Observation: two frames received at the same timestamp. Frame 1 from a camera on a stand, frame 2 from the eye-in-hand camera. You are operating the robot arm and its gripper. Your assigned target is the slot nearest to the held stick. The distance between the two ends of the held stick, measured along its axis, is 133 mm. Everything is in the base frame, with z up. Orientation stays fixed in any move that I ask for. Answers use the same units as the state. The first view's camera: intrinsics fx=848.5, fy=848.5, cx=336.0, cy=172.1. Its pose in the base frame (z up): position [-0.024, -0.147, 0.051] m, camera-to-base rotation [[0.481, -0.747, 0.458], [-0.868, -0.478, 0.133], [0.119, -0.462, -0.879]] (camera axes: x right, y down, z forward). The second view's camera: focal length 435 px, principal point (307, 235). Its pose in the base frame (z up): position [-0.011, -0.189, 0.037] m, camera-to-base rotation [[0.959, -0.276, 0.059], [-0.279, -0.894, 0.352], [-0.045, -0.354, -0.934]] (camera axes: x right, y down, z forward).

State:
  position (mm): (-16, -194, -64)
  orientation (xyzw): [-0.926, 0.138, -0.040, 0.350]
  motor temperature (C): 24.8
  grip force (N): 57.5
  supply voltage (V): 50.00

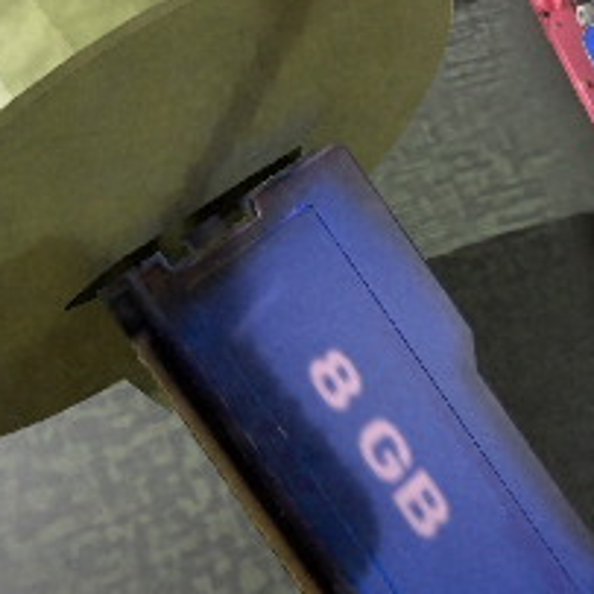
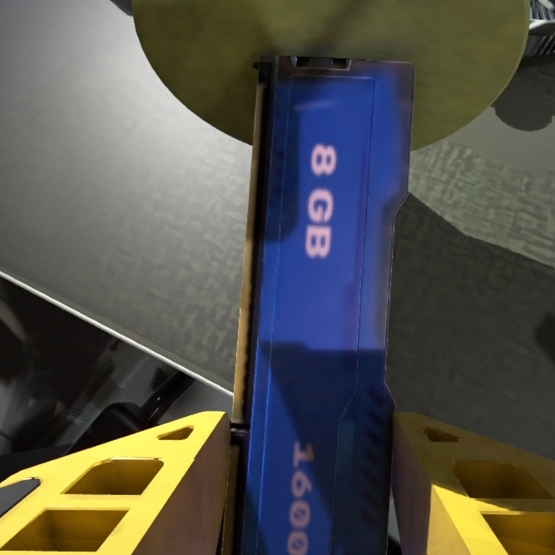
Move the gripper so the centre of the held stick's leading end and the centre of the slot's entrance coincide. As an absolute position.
(-18, -191, -70)

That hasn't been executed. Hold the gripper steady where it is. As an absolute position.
(-16, -194, -64)
